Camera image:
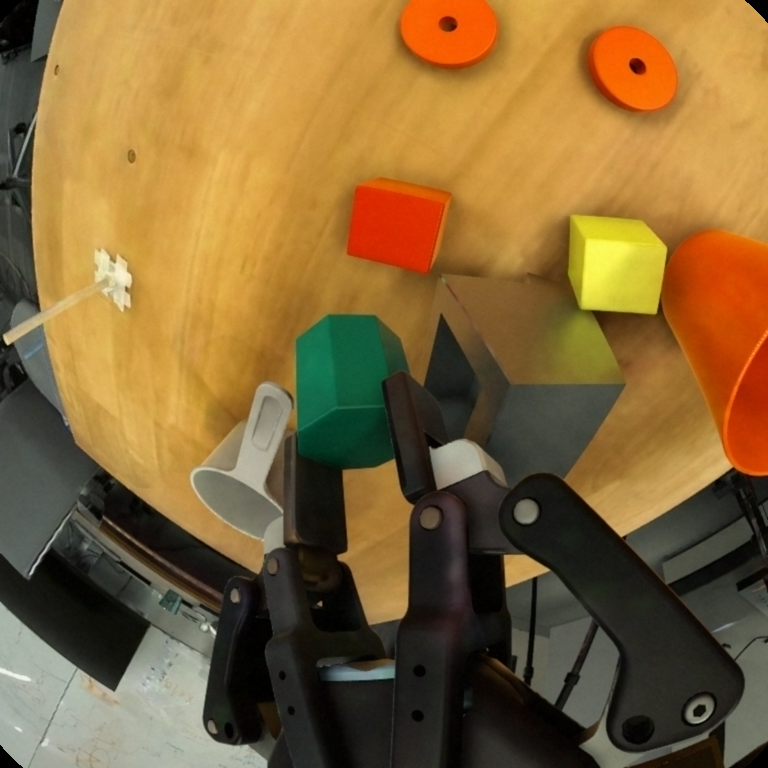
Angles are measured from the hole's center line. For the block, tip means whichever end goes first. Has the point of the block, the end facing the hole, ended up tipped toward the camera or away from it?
Away from it

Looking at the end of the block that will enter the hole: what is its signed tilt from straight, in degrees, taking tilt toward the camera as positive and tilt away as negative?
-2.8°

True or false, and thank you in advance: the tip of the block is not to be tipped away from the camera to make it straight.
True

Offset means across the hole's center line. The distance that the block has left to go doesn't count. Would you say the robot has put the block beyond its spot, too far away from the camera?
Yes

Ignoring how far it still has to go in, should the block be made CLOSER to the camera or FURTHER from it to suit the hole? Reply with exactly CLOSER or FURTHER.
CLOSER

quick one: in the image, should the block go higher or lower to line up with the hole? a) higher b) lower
b
